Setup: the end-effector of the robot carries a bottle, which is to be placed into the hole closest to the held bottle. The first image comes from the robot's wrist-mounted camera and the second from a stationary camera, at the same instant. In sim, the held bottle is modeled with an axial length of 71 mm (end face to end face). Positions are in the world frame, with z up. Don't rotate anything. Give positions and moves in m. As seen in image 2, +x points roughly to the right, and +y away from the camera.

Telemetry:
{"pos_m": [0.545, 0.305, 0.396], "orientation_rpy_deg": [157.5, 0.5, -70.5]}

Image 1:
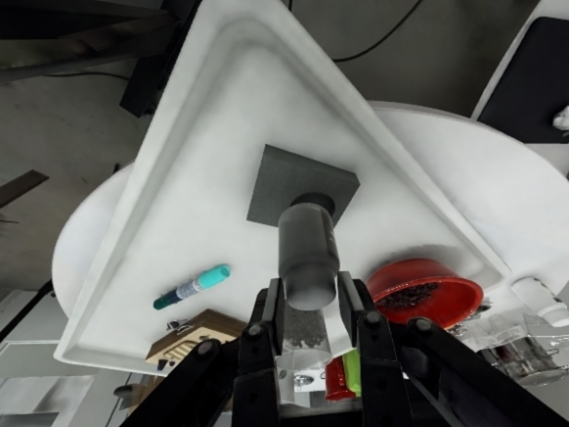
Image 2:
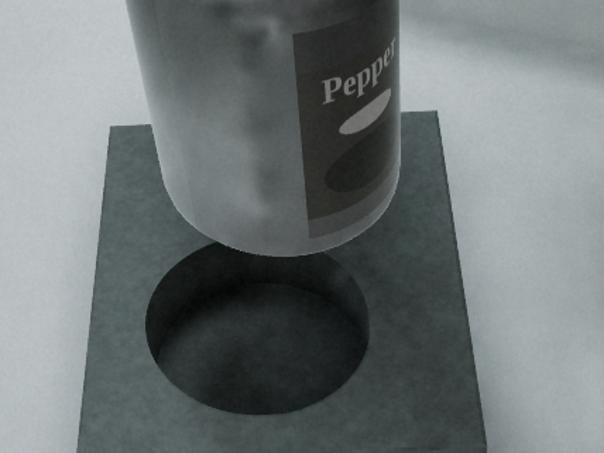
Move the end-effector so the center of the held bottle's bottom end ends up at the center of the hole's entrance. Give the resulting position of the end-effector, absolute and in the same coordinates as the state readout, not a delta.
[0.537, 0.294, 0.368]

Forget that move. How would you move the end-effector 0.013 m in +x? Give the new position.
[0.558, 0.305, 0.396]
